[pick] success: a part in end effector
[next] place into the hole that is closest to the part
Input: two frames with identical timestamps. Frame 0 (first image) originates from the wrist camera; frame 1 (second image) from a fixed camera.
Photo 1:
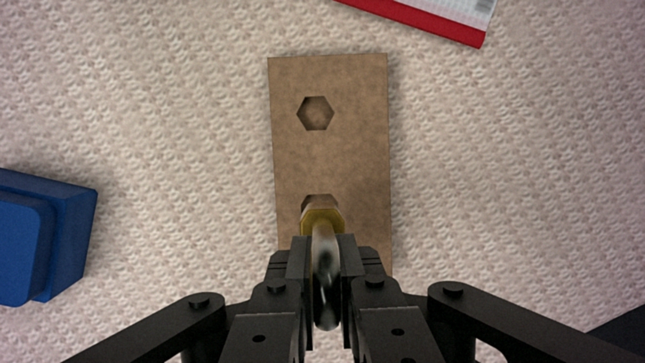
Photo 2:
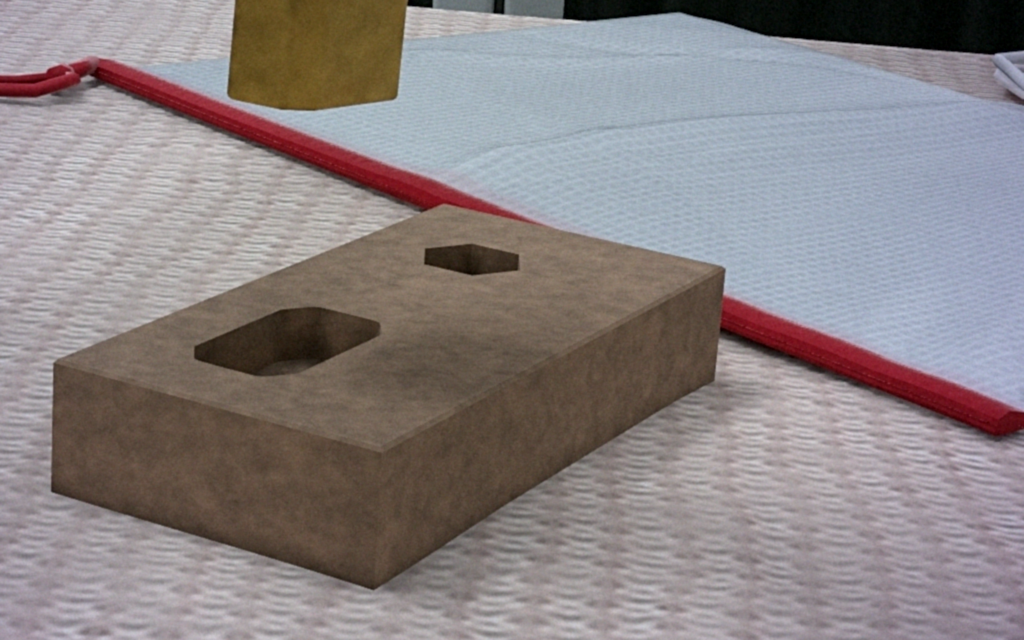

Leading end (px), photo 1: (321, 239)
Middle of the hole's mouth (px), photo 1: (320, 227)
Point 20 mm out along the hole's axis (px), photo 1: (321, 236)
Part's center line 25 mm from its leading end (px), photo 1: (322, 249)
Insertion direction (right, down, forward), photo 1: [-0.03, -0.14, 0.99]
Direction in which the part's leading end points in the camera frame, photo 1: [-0.02, -0.04, 1.00]
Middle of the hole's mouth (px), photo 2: (289, 340)
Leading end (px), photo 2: (313, 97)
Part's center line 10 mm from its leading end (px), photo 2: (319, 40)
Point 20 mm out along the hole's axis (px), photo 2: (294, 231)
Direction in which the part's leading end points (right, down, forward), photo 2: [-0.11, 0.97, 0.23]
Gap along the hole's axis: 43 mm
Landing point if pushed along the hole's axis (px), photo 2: (302, 333)
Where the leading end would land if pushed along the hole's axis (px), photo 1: (319, 219)
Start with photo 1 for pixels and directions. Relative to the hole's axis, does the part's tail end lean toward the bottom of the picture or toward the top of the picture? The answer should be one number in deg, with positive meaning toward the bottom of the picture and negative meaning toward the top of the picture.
-5
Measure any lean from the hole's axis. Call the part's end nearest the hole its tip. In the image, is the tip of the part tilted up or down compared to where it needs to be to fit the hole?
down
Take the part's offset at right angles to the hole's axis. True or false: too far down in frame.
False
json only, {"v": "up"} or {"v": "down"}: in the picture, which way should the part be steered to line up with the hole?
{"v": "down"}
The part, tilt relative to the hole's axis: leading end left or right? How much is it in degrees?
1° right
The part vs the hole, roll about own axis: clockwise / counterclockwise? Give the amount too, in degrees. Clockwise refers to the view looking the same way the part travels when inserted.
1° clockwise
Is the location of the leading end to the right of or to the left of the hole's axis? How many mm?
1 mm left
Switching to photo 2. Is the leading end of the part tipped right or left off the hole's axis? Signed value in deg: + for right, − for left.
-3
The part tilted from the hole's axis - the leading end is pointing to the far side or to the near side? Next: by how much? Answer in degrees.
5° to the near side
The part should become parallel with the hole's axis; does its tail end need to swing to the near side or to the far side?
Near side
